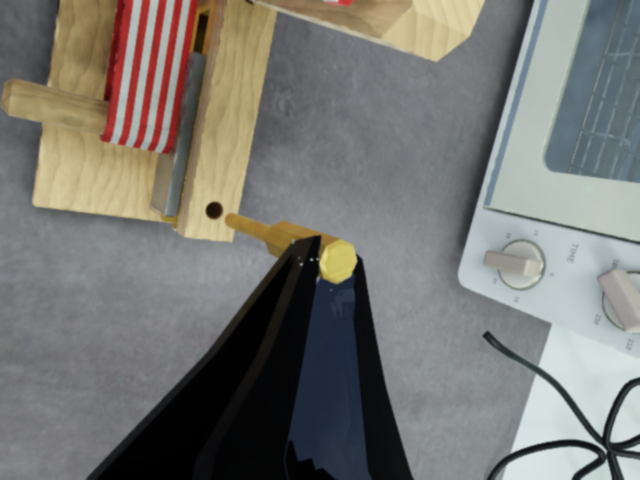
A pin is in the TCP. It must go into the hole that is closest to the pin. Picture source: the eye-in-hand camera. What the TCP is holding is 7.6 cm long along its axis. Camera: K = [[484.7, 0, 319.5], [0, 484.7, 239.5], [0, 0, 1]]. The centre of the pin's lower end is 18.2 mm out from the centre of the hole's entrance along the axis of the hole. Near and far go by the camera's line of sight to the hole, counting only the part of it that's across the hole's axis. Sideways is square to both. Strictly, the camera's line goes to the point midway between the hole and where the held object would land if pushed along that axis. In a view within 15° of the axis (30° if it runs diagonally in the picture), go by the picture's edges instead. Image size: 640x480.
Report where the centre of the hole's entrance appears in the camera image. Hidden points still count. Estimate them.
[214, 210]

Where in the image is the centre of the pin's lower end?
[230, 219]

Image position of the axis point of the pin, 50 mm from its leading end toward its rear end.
[292, 243]

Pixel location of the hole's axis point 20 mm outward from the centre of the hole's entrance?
[232, 220]

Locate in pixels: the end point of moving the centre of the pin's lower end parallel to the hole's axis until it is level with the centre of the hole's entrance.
[214, 211]

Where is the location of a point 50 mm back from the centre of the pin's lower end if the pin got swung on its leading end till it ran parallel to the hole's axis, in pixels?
[289, 252]

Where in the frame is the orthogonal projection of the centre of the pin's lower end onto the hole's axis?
[230, 219]

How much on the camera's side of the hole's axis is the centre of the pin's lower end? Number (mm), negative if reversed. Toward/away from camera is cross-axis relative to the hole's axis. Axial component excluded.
-0.2

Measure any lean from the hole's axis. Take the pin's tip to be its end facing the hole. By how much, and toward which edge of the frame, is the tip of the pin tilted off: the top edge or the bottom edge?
3° toward the bottom edge

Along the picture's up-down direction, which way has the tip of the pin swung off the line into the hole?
Downward
